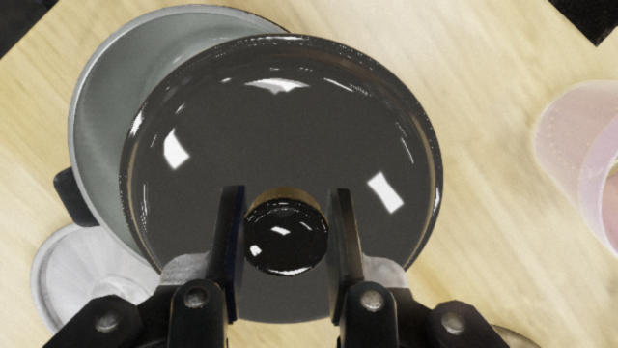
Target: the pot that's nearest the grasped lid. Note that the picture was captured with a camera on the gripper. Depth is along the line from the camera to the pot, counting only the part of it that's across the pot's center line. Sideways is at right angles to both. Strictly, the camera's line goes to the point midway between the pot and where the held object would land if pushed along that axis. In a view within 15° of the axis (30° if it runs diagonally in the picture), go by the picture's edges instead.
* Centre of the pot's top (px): (210, 164)
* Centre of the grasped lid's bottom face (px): (284, 199)
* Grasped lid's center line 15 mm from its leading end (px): (284, 219)
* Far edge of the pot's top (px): (150, 270)
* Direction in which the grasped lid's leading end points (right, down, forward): [-0.05, -0.41, 0.91]
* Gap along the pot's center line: 16.2 mm
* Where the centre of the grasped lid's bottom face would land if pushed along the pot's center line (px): (289, 184)
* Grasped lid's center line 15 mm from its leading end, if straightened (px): (279, 216)

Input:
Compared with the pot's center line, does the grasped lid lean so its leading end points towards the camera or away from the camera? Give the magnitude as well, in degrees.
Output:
0°

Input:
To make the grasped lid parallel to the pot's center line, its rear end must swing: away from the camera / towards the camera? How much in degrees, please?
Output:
0°

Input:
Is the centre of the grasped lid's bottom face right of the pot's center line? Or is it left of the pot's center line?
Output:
Right

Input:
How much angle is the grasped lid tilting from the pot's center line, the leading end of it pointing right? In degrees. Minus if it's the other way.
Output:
-9
